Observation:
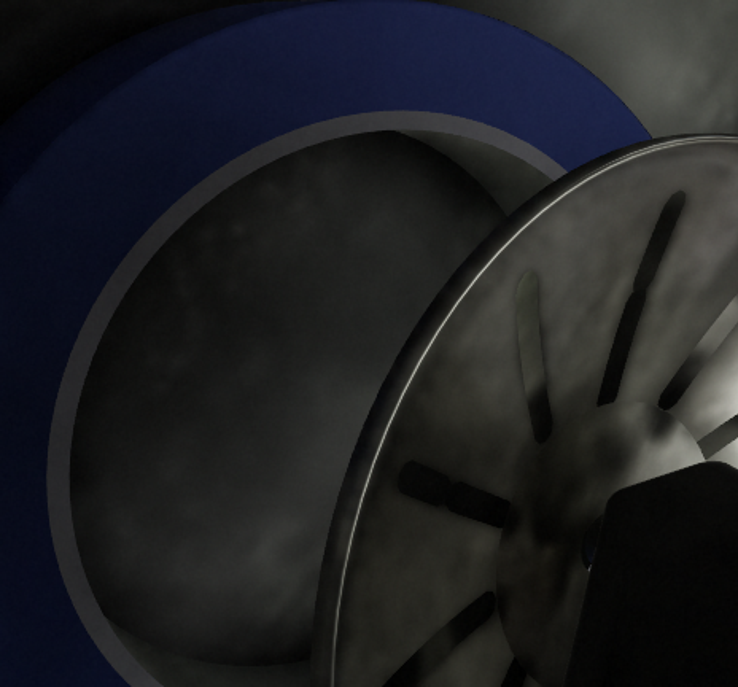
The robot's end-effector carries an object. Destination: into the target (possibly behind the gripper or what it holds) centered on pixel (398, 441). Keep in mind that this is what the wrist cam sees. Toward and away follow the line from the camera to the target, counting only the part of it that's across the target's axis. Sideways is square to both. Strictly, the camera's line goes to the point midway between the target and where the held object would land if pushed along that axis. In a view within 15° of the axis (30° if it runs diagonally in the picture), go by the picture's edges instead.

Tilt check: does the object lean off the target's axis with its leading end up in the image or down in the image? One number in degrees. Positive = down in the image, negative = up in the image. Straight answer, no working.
7
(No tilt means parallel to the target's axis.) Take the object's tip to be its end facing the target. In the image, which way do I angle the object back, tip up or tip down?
Tip up
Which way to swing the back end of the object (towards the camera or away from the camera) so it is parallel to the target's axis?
Towards
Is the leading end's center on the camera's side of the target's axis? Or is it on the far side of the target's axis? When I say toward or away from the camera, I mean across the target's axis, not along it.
Far side
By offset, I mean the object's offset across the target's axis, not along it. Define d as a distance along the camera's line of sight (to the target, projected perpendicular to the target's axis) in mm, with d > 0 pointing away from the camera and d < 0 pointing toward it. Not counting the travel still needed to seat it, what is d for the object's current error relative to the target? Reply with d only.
4.0
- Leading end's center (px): x=600, y=542
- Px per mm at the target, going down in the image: 8.2
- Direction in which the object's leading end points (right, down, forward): [-0.68, -0.11, 0.72]
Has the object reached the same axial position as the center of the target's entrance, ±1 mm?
No
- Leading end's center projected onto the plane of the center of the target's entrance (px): x=425, y=448
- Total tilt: 7 degrees
